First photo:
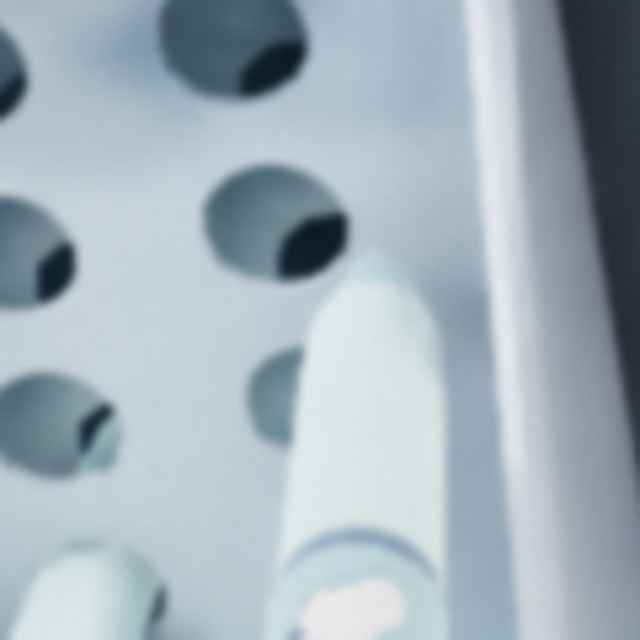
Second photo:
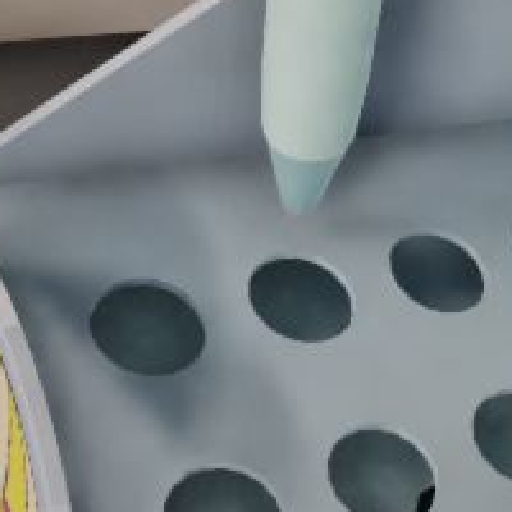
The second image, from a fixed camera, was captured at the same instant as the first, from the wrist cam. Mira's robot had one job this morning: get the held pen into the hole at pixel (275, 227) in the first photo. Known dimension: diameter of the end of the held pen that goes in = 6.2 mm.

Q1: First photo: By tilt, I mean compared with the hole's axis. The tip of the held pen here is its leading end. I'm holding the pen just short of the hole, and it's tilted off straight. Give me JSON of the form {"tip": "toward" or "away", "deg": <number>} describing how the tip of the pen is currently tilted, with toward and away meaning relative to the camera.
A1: {"tip": "away", "deg": 9}

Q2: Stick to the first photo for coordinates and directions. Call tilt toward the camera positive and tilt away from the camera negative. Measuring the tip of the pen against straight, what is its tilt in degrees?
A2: -9°

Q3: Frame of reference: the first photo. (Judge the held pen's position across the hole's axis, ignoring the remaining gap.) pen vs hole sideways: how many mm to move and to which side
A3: 8.3 mm, left
